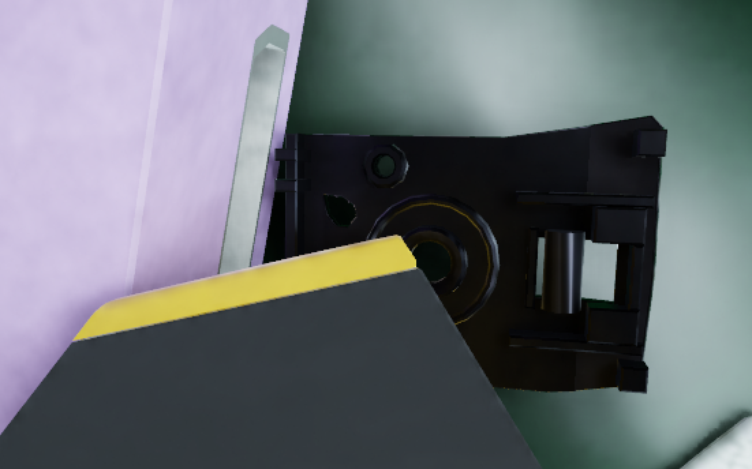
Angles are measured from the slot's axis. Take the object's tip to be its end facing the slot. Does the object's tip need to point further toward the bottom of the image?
No
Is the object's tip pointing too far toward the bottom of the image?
Yes
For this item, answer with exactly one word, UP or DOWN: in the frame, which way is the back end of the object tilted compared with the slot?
UP
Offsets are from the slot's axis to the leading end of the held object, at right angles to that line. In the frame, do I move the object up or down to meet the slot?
up
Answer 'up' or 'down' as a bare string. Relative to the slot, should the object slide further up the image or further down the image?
up
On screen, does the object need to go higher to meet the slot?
Yes
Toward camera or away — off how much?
6 mm away from the camera.
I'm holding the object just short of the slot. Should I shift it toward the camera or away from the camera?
I should shift it toward the camera.
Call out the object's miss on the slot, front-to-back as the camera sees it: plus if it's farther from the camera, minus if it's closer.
+6 mm
